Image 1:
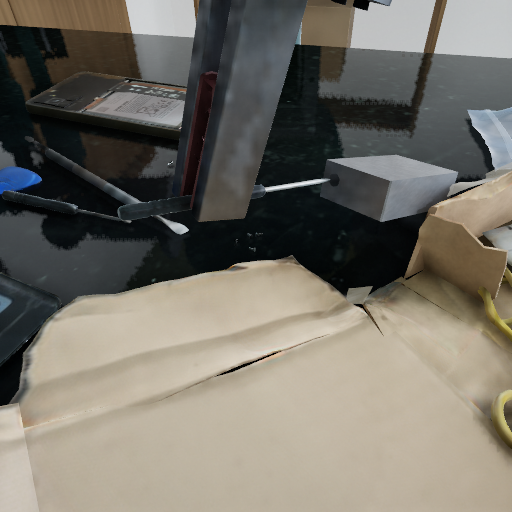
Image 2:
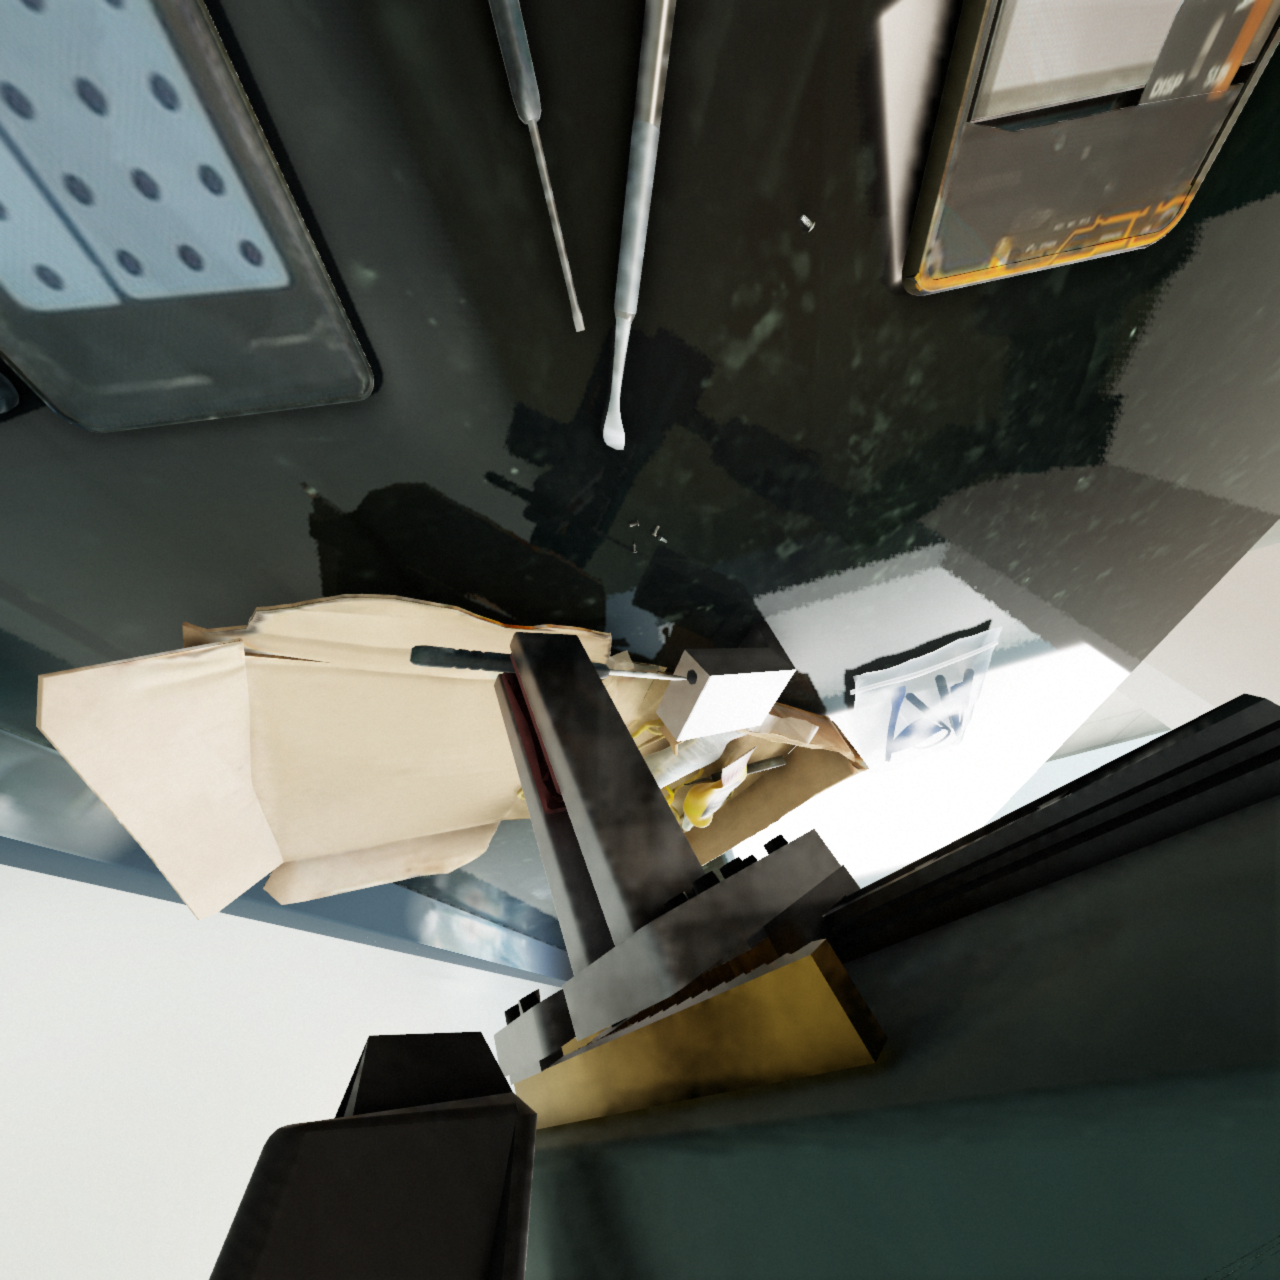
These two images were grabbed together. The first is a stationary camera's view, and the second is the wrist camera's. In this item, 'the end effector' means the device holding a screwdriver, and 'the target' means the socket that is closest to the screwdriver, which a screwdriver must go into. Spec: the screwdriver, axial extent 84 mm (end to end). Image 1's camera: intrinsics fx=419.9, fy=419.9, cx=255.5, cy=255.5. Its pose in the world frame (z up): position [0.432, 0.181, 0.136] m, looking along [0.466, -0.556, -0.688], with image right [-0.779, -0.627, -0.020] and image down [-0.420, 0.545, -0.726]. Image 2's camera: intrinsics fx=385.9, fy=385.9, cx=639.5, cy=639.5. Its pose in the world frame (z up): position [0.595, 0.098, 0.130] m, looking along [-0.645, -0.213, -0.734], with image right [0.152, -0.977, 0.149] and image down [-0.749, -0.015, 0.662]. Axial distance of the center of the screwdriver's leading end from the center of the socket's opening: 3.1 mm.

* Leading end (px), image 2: (686, 678)
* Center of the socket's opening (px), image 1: (334, 180)
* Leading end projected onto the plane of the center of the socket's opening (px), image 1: (334, 178)

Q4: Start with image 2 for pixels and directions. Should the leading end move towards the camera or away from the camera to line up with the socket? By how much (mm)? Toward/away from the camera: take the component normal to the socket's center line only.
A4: 0 mm
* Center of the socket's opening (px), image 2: (691, 677)
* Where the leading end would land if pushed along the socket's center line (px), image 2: (692, 678)
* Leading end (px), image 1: (329, 179)
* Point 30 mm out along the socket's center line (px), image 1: (279, 186)

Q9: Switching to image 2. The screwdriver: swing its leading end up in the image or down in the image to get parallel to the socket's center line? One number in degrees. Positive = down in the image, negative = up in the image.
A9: -7
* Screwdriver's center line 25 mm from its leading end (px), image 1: (278, 187)
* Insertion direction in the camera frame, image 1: [0.78, -0.18, 0.60]
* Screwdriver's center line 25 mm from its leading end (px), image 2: (626, 673)

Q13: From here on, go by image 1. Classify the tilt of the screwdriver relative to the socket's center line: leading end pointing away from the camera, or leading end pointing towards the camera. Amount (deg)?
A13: 7° towards

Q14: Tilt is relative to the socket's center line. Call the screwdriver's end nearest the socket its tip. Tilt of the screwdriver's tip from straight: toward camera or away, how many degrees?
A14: Toward, 7°
